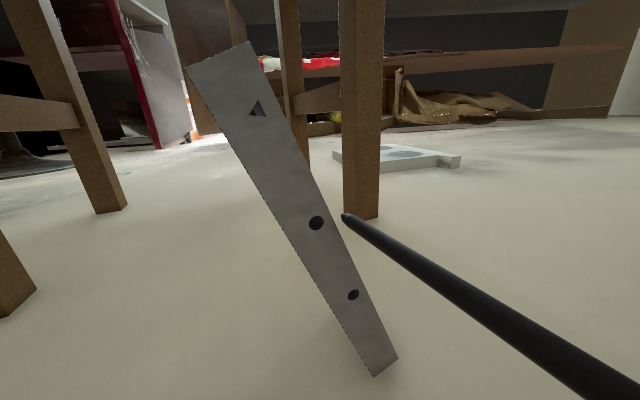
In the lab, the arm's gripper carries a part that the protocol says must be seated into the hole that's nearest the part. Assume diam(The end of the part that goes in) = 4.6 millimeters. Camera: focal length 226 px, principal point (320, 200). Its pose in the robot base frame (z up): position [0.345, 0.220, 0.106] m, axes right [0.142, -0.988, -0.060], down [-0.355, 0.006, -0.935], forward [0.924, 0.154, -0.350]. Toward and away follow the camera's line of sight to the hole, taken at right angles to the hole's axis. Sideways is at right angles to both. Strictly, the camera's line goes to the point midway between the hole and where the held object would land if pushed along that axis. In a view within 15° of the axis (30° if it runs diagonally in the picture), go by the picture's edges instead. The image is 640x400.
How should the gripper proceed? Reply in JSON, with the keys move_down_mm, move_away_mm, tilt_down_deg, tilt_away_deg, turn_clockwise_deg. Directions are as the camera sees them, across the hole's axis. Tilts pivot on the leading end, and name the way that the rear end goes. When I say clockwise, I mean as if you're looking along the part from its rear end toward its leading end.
{"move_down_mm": 8.6, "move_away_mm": -4.9, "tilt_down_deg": 3, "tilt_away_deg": 3, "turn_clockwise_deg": 0}

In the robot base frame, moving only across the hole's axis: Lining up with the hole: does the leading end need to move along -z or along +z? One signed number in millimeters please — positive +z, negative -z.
-1.4

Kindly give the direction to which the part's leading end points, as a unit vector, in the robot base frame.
[0.87, 0.48, -0.08]

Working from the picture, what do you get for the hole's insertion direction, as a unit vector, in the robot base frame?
[0.88, 0.48, 0.00]

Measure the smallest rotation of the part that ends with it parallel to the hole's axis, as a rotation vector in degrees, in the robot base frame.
[2, -4, 0]

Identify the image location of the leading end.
(342, 215)

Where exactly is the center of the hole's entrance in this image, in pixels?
(316, 223)

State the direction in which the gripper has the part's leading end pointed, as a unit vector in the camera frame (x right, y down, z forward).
[-0.35, -0.23, 0.91]

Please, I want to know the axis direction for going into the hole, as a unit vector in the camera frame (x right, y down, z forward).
[-0.35, -0.31, 0.89]

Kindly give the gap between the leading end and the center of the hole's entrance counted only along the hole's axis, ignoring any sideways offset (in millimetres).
1.0

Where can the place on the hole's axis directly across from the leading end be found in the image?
(317, 224)

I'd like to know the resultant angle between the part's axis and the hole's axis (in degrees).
5
